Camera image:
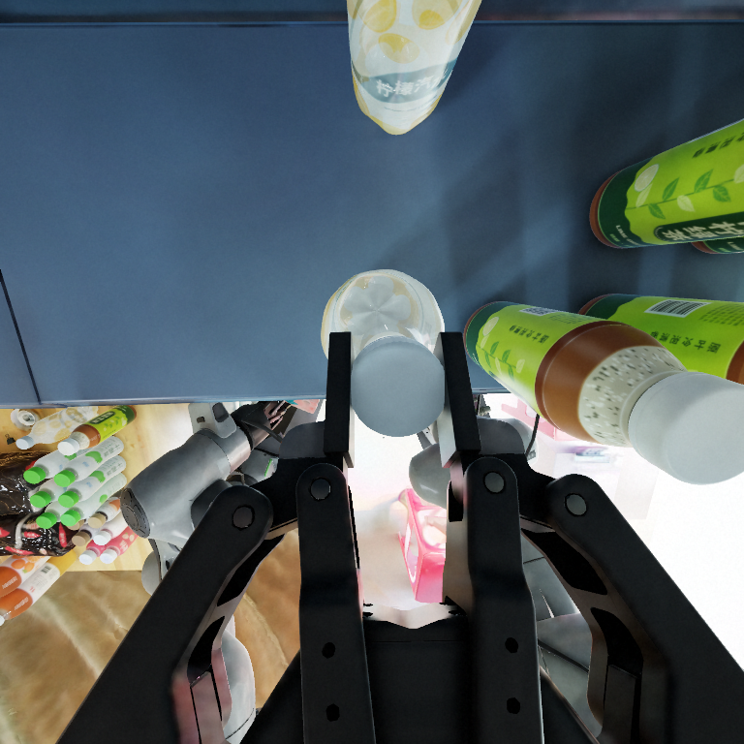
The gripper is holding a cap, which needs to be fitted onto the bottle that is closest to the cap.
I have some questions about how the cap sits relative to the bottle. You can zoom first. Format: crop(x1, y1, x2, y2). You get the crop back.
crop(270, 300, 440, 470)
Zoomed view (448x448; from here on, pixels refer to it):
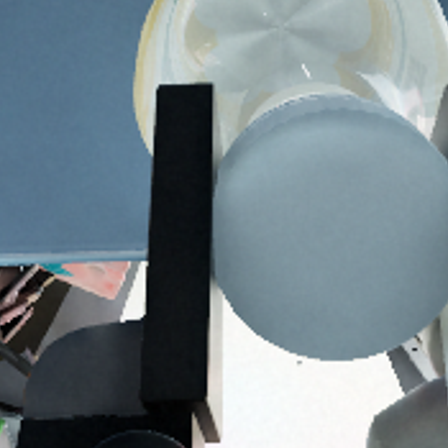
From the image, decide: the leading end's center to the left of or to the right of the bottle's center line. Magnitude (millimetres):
0.2 mm right
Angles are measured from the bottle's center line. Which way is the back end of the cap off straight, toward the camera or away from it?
Toward the camera, by 5°.
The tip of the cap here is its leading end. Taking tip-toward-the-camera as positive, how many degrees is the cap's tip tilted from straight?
-5 degrees
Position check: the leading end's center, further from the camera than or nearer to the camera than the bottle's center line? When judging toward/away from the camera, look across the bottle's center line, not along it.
further
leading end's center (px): (328, 210)
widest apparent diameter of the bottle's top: 189 px
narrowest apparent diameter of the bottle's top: 180 px
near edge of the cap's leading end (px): (301, 96)
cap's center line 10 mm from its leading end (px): (336, 231)
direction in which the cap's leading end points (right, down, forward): [-0.02, -0.21, 0.98]
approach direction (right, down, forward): [-0.01, -0.29, 0.96]
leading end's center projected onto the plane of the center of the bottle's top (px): (326, 200)
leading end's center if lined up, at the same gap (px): (322, 189)
